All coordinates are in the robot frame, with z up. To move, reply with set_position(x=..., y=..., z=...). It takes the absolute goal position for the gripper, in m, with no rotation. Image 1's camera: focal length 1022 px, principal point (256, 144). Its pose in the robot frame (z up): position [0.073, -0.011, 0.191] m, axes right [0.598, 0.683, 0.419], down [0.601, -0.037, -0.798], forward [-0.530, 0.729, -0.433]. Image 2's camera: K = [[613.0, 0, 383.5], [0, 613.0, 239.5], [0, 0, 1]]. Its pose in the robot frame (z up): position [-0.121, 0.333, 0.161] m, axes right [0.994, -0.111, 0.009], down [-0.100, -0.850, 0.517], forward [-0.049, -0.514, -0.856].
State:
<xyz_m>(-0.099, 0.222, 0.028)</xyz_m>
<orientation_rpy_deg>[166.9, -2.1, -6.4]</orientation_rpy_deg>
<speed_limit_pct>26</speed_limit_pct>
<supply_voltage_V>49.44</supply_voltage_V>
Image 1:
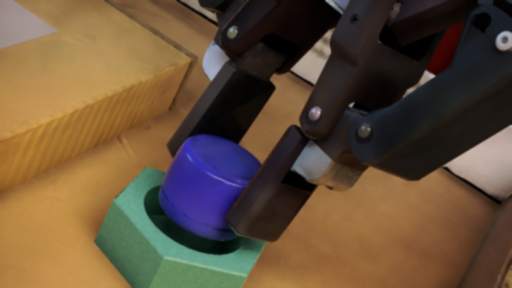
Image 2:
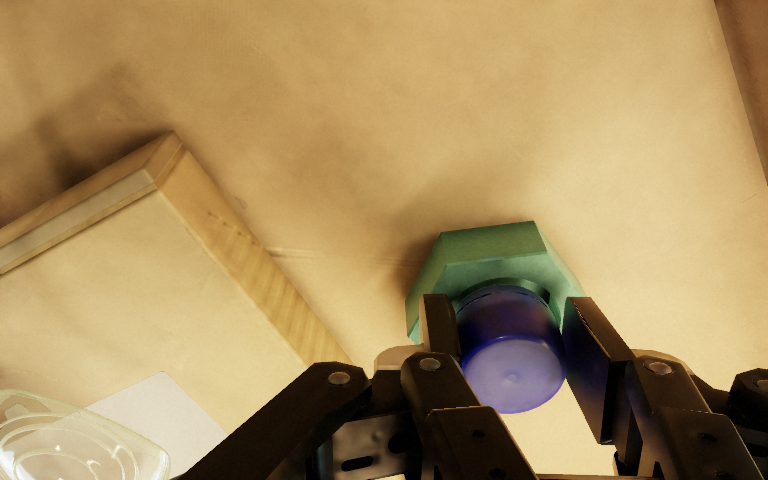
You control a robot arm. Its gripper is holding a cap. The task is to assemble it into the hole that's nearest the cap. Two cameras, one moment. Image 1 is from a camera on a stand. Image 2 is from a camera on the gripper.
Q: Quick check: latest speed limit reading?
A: 26%
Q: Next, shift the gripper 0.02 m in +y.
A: set_position(x=-0.099, y=0.242, z=0.028)
